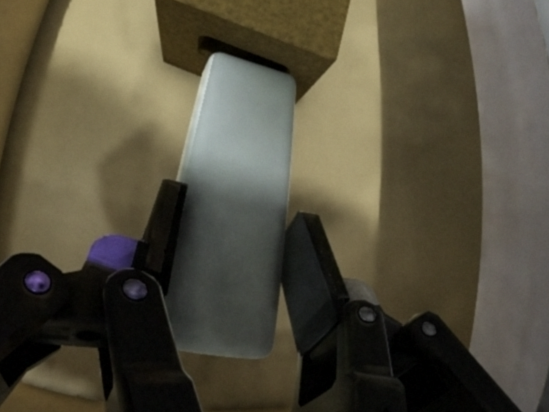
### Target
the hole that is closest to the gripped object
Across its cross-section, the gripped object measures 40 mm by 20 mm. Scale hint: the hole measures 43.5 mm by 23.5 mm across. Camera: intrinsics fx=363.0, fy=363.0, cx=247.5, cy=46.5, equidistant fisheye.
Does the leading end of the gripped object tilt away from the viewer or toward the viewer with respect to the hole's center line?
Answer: away
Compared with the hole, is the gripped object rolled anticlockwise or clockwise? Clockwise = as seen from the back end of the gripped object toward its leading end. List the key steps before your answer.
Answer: Across its leading end, its midline runs from (210, 59) to (287, 84)
Matched to the hole, that would run from (209, 62) to (289, 81)
So it's rolled about 7° clockwise
=> clockwise
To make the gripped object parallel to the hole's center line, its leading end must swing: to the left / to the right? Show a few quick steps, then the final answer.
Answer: Leading end at (250, 72)
50 mm back along its center line: (233, 176)
If it were straight, that would be at (209, 178)
The difference has a component of 20.5 px to the right
At about 2.59 px/mm, that's 20.5 / 2.59 = 7.9 mm
Its back end leans asin(7.9 / 50) = 9° that way, so its leading end points to the left
=> right
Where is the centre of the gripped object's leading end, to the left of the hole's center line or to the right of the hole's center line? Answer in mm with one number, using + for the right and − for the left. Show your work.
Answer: Leading end at (250, 72), hole at (242, 61)
Gap along the axis ≈ 3.9 mm
Pushed straight in, it lands at (252, 64)
Its miss has a component of 11.2 px to the right
Scale that way ≈ 2.21 px/mm
Offset = 11.2 / 2.21 = 5.1 mm
=> 5.1
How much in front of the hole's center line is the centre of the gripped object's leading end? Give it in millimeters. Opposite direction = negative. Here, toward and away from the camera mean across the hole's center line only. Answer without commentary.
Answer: 0.9
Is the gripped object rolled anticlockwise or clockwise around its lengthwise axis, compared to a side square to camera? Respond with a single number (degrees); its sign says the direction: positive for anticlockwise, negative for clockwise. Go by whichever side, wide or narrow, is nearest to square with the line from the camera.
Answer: -15
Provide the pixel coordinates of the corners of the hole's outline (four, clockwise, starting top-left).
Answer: (198, 32), (293, 68), (280, 87), (197, 54)
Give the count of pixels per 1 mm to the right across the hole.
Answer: 2.2
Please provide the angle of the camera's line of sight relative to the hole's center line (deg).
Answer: 65 degrees
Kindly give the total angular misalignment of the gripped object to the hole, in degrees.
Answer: 18 degrees
